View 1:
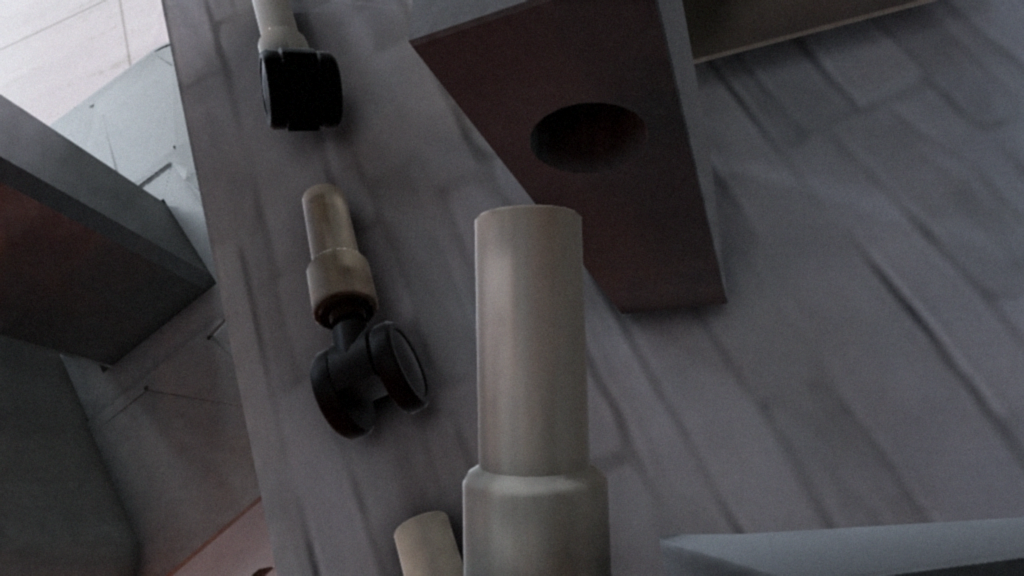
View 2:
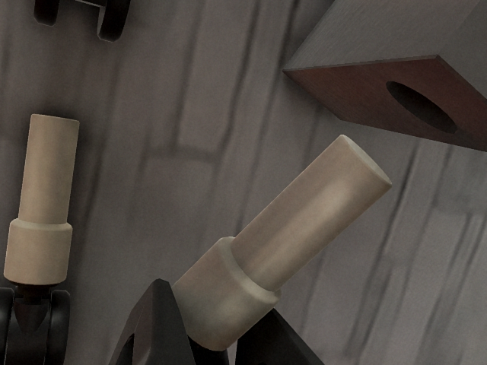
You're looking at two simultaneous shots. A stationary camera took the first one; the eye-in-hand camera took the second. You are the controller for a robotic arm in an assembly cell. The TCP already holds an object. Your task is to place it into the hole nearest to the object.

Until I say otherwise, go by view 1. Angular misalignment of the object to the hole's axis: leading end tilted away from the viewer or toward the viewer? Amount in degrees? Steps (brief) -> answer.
If it were straight, the object would be seen about 62° from end-on
It's seen about 77° from end-on
Its tail end leans 77 - 62 = 15° away from the viewer, so its leading end points toward the viewer
Answer: 15 degrees toward

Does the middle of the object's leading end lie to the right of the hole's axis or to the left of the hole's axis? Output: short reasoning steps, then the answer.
Leading end at (527, 217), hole at (588, 141)
Gap along the axis ≈ 18.4 mm
Pushed straight in, it lands at (529, 114)
Its miss has a component of 58.4 px to the left
Scale that way ≈ 6.07 px/mm
Offset = 58.4 / 6.07 = 9.6 mm
Answer: left

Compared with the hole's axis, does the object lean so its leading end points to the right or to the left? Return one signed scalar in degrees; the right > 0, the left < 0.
-1

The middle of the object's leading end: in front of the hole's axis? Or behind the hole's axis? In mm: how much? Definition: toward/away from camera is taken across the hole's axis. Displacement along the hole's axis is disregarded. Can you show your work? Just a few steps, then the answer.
View 1: leading end at (527, 217), hole at (588, 141)
View 2: leading end at (367, 159), hole at (420, 107)
Let g be the gap along the axis, d the offset away from view 1's camera, and s the offset to the right in view 1
s ≈ -9.6 mm
In view 1 it looks 10.4 mm out along the axis: 0.82 g + 0.57 d + 0.03 s = 10.4
In view 2 it looks -2.1 mm across the axis (right is positive): -0.67 d + 0.75 s = -2.1
Solving: g = 18.3 mm, d = -7.6 mm
Answer: 7.6 mm in front
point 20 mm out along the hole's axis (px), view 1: (591, 247)
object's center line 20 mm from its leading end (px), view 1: (531, 352)
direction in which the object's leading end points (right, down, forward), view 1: [-0.02, -0.99, 0.10]
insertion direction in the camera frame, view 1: [0.02, -0.93, 0.36]
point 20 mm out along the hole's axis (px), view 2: (367, 175)
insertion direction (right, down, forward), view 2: [0.61, -0.79, -0.06]
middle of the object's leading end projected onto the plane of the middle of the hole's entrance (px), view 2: (421, 90)

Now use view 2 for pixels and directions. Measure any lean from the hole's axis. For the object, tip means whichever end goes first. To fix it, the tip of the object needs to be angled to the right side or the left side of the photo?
It needs to be angled to the left side.

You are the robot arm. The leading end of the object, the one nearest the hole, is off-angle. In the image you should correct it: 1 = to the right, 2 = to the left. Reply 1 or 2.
2
